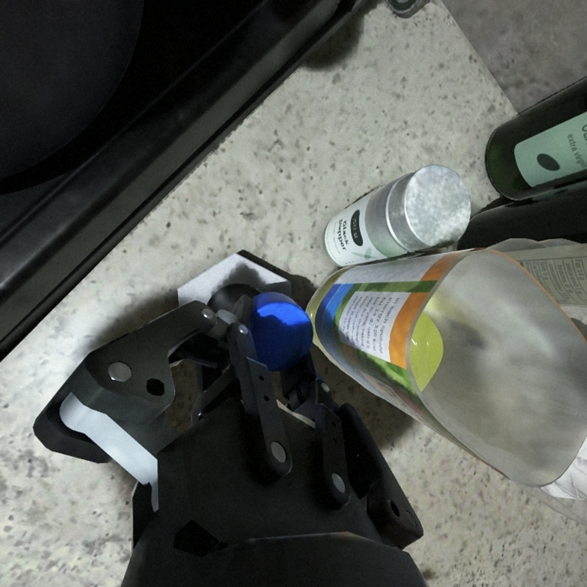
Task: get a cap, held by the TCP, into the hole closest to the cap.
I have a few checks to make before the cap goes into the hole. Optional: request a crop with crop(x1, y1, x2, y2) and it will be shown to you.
crop(200, 220, 380, 400)
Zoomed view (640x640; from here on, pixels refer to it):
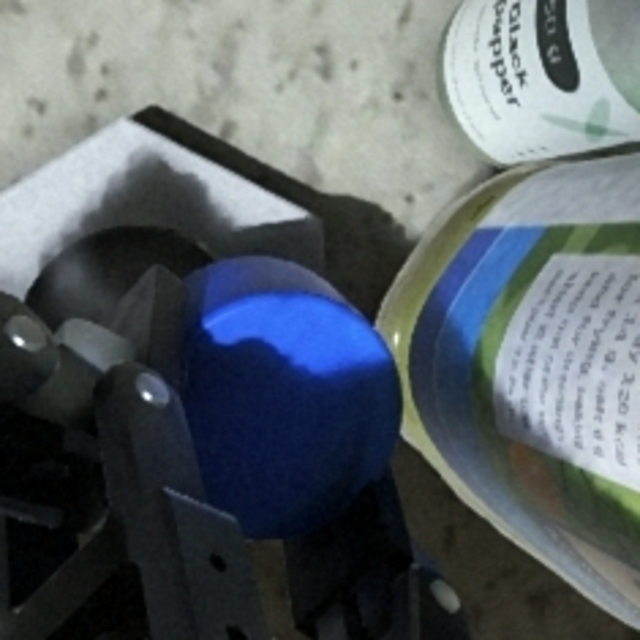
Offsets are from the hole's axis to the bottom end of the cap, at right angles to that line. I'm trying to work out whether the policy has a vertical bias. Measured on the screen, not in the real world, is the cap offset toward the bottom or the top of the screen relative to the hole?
Bottom
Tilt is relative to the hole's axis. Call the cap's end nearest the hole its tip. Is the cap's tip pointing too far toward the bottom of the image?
No
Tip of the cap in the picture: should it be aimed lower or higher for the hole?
lower
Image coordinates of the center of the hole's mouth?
[139, 345]
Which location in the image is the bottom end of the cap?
[247, 367]
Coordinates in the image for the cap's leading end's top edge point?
[252, 254]
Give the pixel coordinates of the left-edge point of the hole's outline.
[13, 348]
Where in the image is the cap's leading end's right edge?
[359, 363]
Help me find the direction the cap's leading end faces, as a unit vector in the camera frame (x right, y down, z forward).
[-0.27, -0.24, 0.93]
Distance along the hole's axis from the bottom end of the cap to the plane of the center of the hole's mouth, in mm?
Can't tell exactly from nearly end-on: probably 11 to 32 mm. A look from the side would help.
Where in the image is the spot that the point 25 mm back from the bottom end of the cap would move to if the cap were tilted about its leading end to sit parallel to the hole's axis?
[279, 387]
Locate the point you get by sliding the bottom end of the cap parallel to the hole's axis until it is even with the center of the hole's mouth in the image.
[229, 356]
